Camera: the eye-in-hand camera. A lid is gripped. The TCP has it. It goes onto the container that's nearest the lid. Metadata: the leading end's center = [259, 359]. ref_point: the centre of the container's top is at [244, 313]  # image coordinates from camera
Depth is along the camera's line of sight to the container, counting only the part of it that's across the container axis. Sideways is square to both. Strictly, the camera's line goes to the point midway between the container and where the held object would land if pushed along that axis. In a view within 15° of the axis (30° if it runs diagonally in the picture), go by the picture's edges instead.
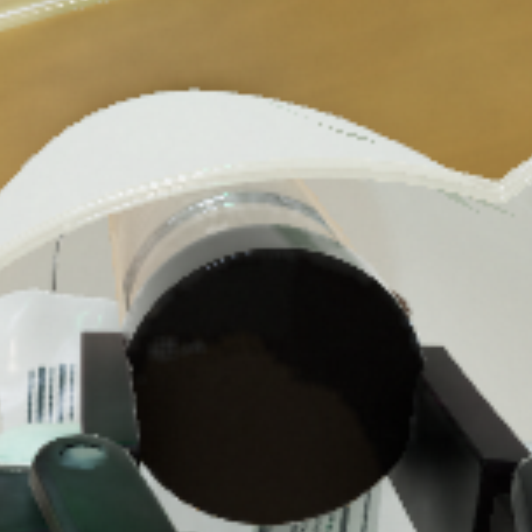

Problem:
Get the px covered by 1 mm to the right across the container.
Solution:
5.9
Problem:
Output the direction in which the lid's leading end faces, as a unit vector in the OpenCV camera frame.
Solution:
[0.02, -0.28, 0.96]
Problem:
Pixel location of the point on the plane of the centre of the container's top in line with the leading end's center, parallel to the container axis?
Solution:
[242, 317]
